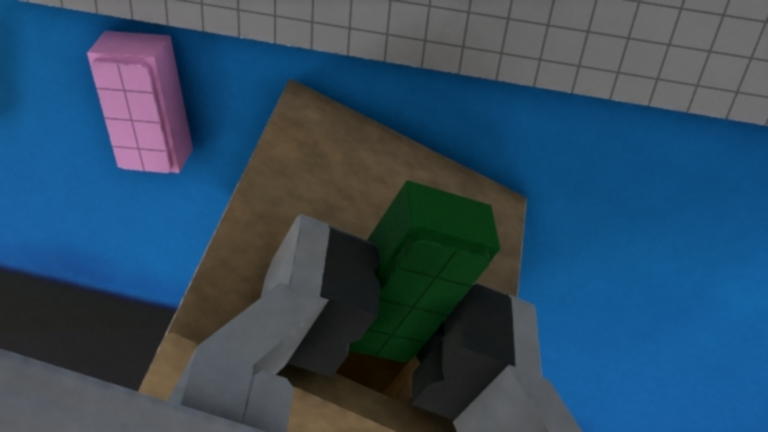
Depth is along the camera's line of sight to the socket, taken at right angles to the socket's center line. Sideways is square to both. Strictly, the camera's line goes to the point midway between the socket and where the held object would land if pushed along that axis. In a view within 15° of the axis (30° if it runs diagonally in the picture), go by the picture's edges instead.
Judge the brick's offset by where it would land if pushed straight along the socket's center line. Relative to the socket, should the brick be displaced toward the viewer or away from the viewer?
Toward the viewer
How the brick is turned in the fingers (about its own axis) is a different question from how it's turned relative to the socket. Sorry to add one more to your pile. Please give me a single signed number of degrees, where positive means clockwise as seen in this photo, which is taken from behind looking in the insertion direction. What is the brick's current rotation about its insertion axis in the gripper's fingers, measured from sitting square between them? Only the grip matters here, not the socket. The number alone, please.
-8
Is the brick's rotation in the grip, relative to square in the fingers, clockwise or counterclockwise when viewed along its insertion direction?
Counterclockwise
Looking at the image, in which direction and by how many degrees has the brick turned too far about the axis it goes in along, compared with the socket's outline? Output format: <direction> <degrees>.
counterclockwise 15
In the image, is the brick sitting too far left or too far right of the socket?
Left
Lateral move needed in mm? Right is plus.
2 mm
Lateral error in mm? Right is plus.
-2 mm
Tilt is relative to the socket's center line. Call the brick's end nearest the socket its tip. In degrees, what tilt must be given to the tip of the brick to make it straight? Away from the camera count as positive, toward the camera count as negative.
+2°
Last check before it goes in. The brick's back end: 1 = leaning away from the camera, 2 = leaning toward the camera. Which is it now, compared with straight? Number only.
1
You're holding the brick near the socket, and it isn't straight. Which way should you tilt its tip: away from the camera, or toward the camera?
away
